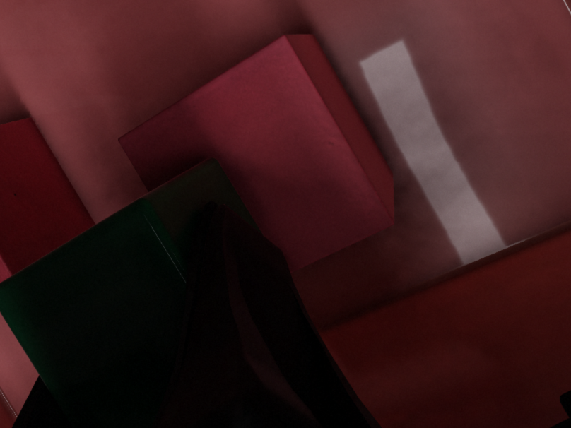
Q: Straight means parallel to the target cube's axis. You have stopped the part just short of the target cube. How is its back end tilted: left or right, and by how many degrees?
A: Left, 2°
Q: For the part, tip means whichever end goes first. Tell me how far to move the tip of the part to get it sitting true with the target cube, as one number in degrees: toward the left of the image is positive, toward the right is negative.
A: 2°
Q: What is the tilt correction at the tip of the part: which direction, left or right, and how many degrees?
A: Left, 2°
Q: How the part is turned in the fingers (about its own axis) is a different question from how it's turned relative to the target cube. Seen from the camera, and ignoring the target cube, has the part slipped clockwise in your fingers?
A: Yes
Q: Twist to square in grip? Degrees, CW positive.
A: -7°
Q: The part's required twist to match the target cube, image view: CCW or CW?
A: CW
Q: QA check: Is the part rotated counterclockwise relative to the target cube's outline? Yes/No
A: Yes
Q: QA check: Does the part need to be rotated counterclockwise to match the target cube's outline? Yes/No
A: No
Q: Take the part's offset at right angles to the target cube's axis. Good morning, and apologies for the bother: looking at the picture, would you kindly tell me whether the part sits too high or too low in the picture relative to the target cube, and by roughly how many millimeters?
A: Too low, by 25.4 mm
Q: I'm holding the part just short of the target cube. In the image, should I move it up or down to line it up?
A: up
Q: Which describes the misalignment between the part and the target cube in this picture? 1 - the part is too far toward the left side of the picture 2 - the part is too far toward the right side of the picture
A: 1
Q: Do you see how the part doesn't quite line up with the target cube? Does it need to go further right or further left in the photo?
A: It needs to go further right.
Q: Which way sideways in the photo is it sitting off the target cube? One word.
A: left
